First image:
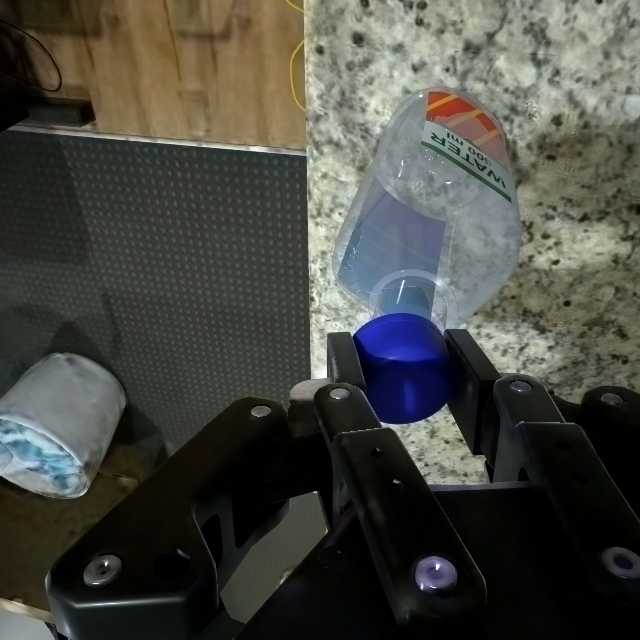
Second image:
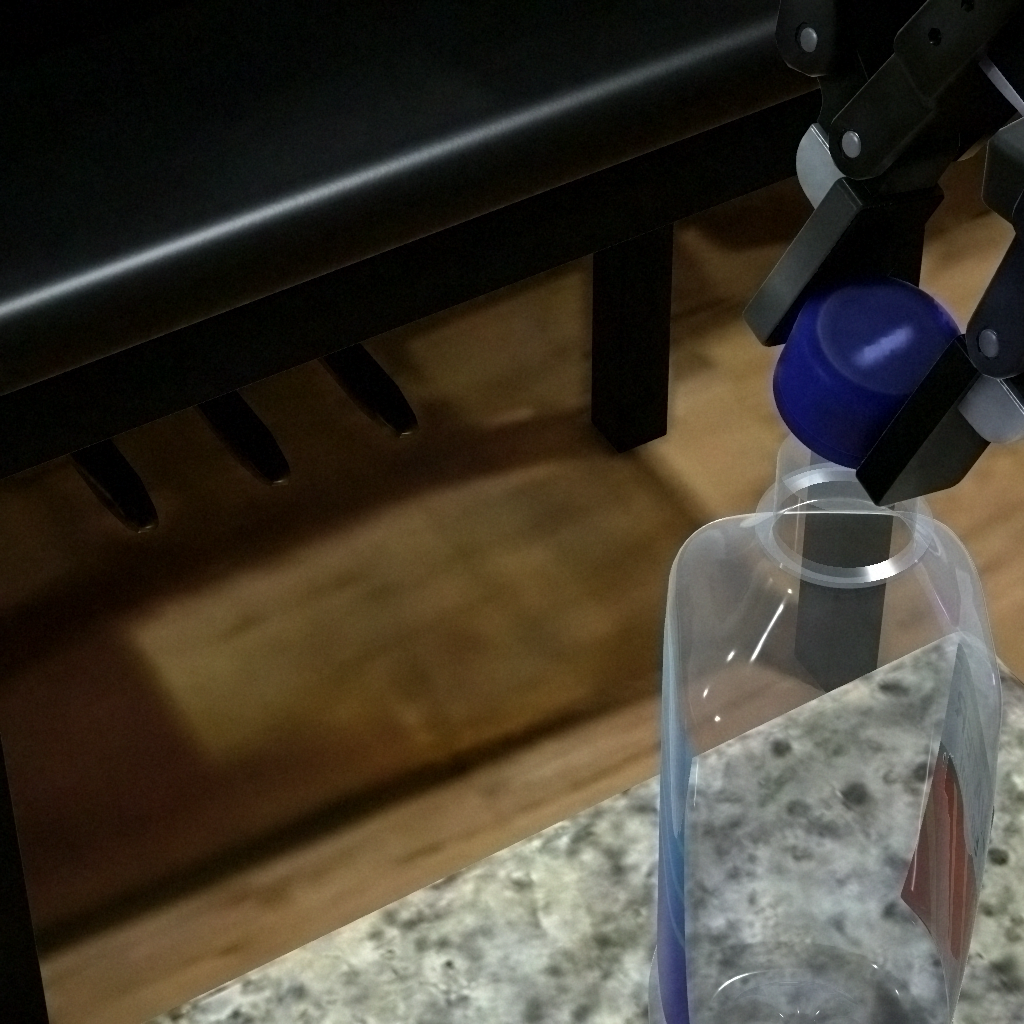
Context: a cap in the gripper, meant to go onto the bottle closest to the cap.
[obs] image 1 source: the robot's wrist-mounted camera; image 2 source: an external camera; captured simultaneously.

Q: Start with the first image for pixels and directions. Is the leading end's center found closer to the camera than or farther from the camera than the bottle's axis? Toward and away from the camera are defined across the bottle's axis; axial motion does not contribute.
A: Closer
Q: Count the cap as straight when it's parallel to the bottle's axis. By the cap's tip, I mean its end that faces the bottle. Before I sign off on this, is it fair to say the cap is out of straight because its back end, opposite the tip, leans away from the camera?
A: No
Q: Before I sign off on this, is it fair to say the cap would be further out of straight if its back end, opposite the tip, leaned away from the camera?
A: No
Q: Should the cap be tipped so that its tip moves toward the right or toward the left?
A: Its tip should move toward the right.
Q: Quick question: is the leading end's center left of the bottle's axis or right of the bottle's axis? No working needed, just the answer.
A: Left
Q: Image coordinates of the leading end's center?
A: (395, 351)
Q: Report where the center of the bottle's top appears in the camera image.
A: (406, 334)
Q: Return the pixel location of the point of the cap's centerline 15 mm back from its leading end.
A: (403, 384)
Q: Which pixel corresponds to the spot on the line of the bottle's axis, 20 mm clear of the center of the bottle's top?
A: (399, 376)
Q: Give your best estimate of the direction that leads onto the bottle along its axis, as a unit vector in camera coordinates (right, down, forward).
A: [0.23, -0.62, 0.75]
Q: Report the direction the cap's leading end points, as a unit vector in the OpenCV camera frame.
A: [-0.04, -0.59, 0.80]
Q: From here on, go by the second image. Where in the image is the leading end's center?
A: (858, 399)
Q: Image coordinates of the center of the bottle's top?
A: (849, 462)
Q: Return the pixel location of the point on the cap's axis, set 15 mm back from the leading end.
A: (881, 348)
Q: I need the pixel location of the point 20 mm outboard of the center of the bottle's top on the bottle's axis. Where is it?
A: (857, 378)
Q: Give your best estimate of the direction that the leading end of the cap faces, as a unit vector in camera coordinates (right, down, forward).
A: [-0.18, 0.54, 0.82]
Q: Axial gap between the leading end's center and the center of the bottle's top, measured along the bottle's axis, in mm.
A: 12 mm
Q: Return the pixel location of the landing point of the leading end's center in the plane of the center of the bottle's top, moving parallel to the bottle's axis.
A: (853, 449)
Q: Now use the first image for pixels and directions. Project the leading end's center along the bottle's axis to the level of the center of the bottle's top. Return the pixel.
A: (399, 327)
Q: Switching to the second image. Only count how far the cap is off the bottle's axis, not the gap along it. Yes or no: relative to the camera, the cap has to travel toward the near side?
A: Yes
